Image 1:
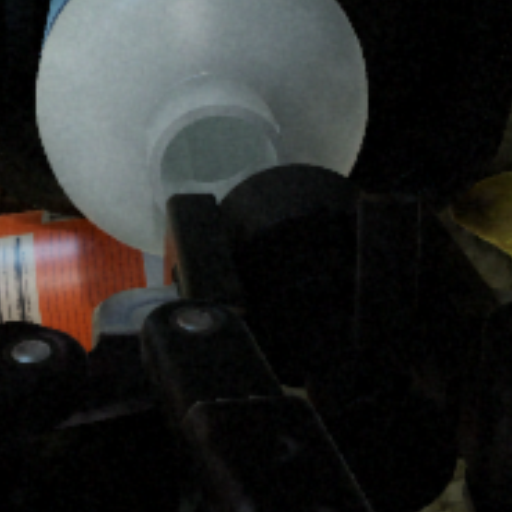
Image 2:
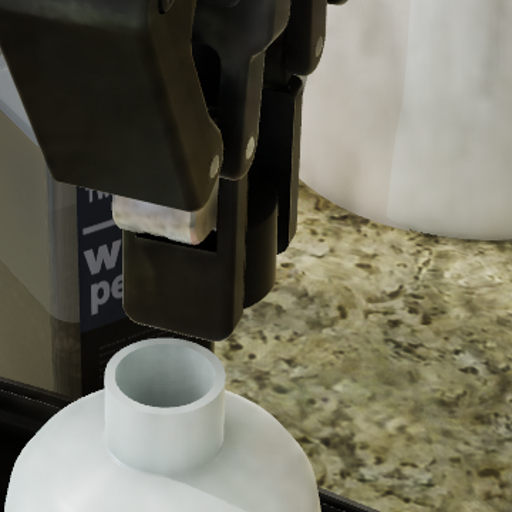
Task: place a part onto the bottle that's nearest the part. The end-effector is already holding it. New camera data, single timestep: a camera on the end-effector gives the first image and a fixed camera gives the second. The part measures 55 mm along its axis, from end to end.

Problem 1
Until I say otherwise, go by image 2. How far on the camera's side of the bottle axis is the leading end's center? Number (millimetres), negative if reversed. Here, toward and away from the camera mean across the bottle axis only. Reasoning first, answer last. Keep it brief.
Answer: Image 2: leading end at (205,275), bottle at (165,374)
Image 1: leading end at (292,246), bottle at (219,171)
Let g be the gap along the axis, d the offset away from image 2's camera, and s the offset to the right in image 2
s ≈ 7.8 mm
In image 2 it looks 19.4 mm out along the axis: 0.78 g + 0.63 d - 0.01 s = 19.4
In image 1 it looks 7.8 mm across the axis (right is positive): 1.0 d + 0.07 s = 7.8
Solving: g = 19.1 mm, d = 7.3 mm
Final answer: -7.3
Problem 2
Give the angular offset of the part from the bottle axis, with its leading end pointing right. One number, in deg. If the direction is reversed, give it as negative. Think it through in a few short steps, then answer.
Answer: Leading end at (205,275)
30 mm back along its center line: (206,145)
If it were straight, that would be at (208,146)
The difference has a component of 1.6 px left
At about 5.33 px/mm, that's 1.6 / 5.33 = 0.3 mm
Its tail end leans asin(0.3 / 30) = 1° that way, so its leading end points right
Final answer: 1
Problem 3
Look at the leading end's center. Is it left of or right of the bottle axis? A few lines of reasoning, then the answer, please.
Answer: Leading end at (205,275), bottle at (165,374)
Gap along the axis ≈ 19.1 mm
Pushed straight on, it lands at (204,352)
Its miss has a component of 39.0 px right
Scale that way ≈ 5.0 px/mm
Offset = 39.0 / 5.0 = 7.8 mm
Final answer: right
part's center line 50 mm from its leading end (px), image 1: (373,436)
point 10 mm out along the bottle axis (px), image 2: (165,334)
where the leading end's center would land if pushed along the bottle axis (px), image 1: (274,197)
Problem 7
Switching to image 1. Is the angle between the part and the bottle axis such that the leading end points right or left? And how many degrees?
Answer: left, 1°
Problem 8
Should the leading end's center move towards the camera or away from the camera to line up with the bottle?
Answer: towards
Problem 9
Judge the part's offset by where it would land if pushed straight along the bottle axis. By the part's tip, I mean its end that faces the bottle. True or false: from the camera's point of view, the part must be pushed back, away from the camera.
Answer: False
